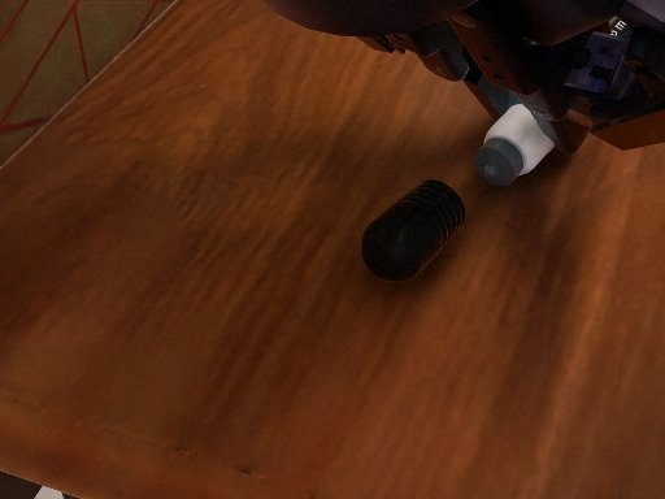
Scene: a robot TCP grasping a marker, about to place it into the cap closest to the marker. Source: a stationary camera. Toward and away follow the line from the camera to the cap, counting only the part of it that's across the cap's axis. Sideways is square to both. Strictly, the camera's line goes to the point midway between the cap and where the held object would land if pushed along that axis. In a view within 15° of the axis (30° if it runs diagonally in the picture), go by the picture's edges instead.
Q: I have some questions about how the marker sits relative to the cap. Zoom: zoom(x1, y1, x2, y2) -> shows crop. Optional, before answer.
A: zoom(400, 80, 600, 280)
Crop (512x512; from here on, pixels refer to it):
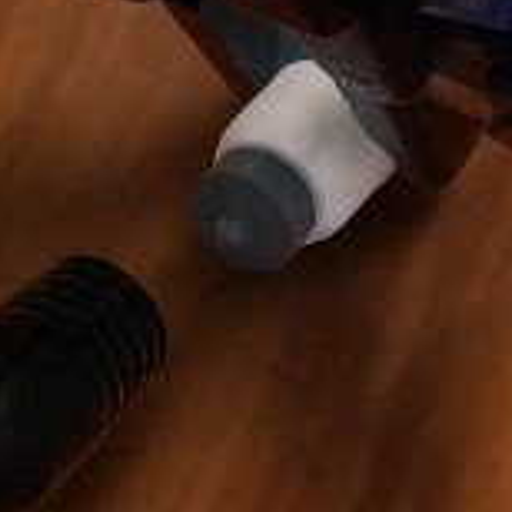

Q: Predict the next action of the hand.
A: Swing the marker's tail end 3° toward the bottom of the picture and 5° away from the viewer, pivoting on its leading end. Move the marker 2.5 mm toward the top of the picture and 0.5 mm away from the viewer. Then push it straight in.

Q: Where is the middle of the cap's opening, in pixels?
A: (102, 321)

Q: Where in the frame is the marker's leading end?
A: (222, 242)

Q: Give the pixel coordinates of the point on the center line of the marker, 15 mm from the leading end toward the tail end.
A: (294, 165)

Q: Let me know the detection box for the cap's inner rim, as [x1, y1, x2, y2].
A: [45, 260, 162, 380]

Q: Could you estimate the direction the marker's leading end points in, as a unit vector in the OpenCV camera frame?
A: [-0.61, 0.60, -0.53]

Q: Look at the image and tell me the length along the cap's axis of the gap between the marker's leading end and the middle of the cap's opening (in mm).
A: 20.0

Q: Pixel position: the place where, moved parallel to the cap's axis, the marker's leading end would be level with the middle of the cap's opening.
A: (122, 337)
